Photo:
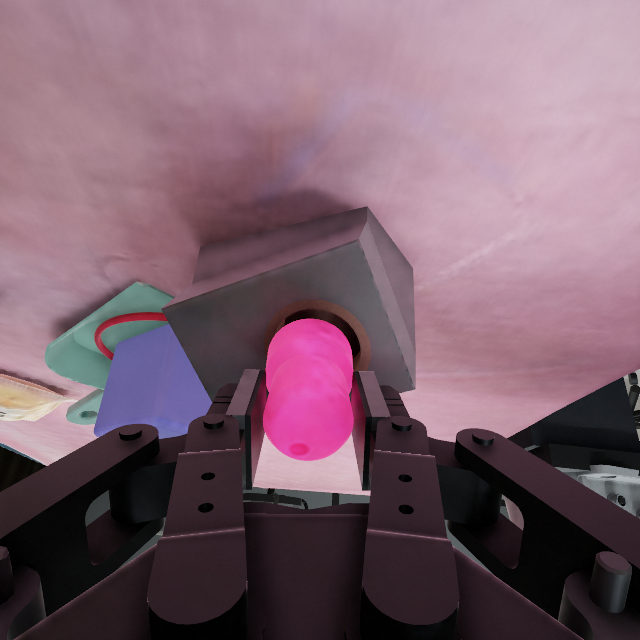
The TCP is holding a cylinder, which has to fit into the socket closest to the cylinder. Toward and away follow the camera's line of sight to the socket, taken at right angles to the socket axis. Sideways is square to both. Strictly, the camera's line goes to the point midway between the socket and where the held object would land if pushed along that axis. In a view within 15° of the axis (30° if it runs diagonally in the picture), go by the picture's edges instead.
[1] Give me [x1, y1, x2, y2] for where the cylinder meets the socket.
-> [240, 250, 430, 440]
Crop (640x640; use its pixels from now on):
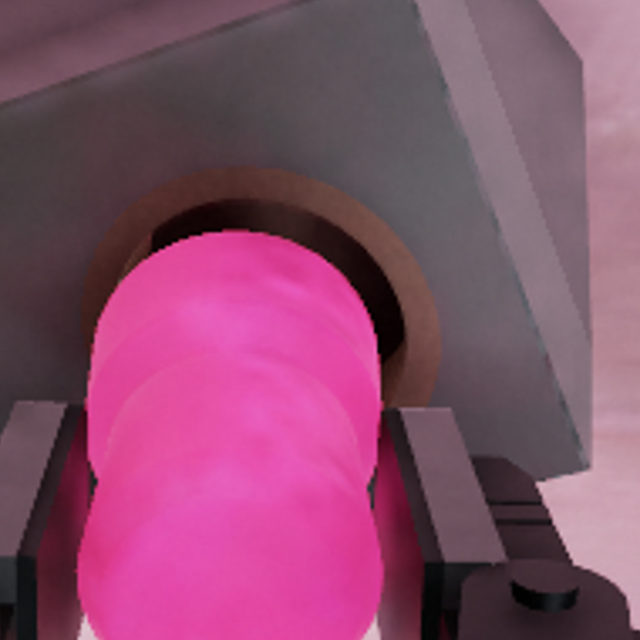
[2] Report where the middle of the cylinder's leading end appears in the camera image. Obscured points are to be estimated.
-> (235, 352)
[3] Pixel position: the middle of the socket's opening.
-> (257, 336)
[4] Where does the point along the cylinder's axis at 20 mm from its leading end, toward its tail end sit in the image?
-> (233, 443)
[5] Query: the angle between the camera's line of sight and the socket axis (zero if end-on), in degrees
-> 30
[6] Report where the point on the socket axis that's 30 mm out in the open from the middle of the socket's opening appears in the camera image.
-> (201, 470)
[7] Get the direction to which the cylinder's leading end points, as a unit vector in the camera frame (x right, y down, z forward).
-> [-0.01, -0.42, 0.91]
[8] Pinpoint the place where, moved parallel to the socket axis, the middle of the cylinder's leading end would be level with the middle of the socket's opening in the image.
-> (242, 336)
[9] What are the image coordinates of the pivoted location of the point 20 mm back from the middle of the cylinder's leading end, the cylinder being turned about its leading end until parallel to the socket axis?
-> (197, 440)
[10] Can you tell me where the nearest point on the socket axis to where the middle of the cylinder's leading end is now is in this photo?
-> (250, 352)
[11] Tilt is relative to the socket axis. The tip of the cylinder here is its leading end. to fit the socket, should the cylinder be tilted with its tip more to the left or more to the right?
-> right
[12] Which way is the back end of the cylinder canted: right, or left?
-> It's canted right.
